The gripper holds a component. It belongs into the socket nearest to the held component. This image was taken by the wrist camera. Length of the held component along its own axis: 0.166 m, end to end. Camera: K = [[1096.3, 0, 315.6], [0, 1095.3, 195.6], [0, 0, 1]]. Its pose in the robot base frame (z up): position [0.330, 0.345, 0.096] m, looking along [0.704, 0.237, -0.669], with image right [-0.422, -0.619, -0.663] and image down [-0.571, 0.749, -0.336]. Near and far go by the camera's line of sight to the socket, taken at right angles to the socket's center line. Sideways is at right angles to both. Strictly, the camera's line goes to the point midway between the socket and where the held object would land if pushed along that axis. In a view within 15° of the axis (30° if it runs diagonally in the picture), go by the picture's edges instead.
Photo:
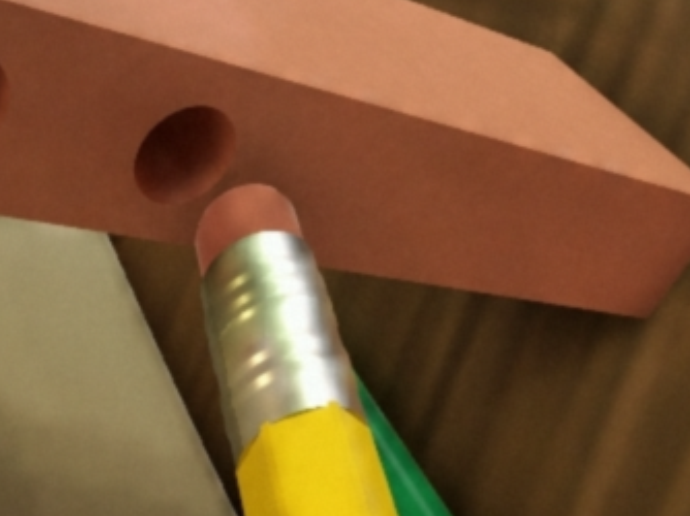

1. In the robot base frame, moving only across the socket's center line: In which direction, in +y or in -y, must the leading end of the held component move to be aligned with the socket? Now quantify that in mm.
2 mm +y
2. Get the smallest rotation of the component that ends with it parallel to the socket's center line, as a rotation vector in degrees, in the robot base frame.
[0, -8, 9]
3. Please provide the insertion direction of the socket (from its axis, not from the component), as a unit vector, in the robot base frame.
[1.00, 0.00, 0.00]
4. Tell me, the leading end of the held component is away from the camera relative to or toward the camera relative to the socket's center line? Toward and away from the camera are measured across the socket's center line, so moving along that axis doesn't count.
Toward
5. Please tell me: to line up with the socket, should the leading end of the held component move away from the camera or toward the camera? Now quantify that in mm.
2 mm away
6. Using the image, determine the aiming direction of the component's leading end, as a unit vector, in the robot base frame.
[0.98, -0.16, -0.14]
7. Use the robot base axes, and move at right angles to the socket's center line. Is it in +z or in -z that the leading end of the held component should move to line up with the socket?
-z
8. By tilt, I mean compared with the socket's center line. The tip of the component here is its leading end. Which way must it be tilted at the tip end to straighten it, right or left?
left
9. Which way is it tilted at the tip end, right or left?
right
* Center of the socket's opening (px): (185, 156)
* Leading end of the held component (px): (242, 218)
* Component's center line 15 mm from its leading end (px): (290, 400)
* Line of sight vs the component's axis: 42 degrees
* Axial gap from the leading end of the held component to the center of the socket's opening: 11 mm
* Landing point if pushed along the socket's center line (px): (183, 126)
